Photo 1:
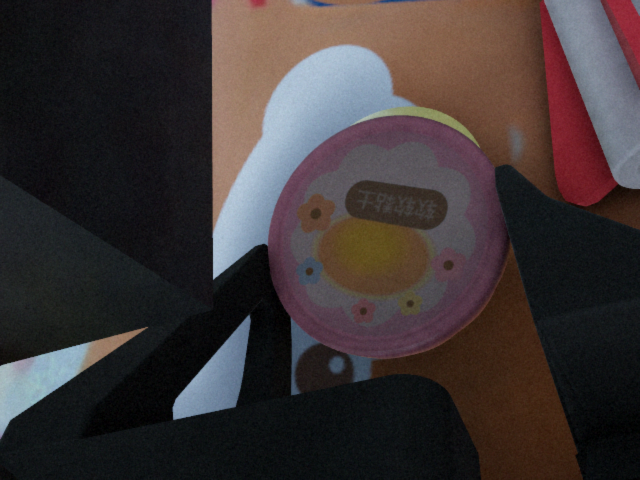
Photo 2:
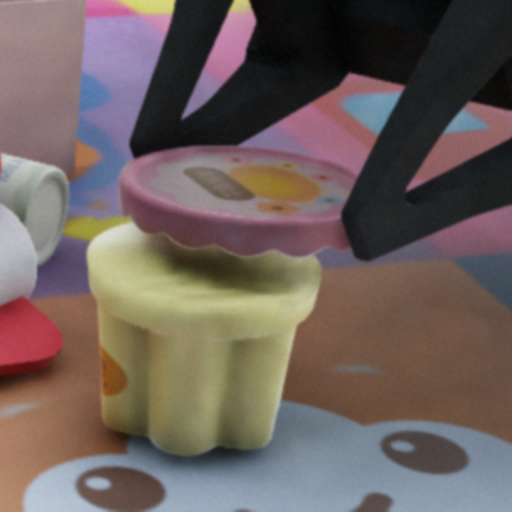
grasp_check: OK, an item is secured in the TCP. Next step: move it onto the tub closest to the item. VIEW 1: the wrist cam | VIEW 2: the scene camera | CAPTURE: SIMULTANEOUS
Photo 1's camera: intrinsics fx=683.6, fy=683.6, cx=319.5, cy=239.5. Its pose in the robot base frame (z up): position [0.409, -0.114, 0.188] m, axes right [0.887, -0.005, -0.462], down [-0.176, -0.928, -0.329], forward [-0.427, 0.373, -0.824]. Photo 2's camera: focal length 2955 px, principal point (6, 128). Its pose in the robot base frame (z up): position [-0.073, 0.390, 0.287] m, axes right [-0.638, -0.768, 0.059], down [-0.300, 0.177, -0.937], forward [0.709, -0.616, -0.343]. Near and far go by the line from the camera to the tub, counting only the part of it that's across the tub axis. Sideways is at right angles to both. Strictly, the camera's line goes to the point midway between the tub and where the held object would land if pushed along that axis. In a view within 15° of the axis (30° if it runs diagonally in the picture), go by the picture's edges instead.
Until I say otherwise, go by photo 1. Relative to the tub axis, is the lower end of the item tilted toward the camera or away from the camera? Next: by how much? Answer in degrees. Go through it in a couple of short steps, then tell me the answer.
If it were straight, the item would be seen about 30° from end-on
It's seen about 26° from end-on
Its tail end leans 30 - 26 = 4° toward the camera, so its lower end points away from the camera
So: 4 degrees away

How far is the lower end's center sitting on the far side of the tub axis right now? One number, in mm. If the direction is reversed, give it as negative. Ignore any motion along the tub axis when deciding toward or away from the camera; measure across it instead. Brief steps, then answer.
Photo 1: lower end at (389, 239), tub at (387, 196)
Photo 2: lower end at (246, 217), tub at (204, 261)
Let g be the gap along the axis, d the offset away from photo 1's camera, and s the offset downward in photo 1
s ≈ 7.3 mm
In photo 1 it looks -7.6 mm out along the axis: 0.54 g + 0.84 d - 0.03 s = -7.6
In photo 2 it looks 10.6 mm out along the axis: 0.92 g - 0.38 d - 0.03 s = 10.6
Solving: g = 6.4 mm, d = -12.9 mm
So: -12.9
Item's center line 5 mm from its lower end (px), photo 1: (382, 233)
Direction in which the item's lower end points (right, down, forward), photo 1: [0.41, 0.30, 0.86]
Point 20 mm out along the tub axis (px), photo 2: (212, 176)
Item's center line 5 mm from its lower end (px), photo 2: (248, 196)
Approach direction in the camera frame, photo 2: [-0.06, 0.94, 0.34]
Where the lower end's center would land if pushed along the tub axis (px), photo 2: (244, 244)
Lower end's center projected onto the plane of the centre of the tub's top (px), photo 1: (399, 248)

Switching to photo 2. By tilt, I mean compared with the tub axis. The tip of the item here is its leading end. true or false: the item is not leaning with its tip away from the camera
true
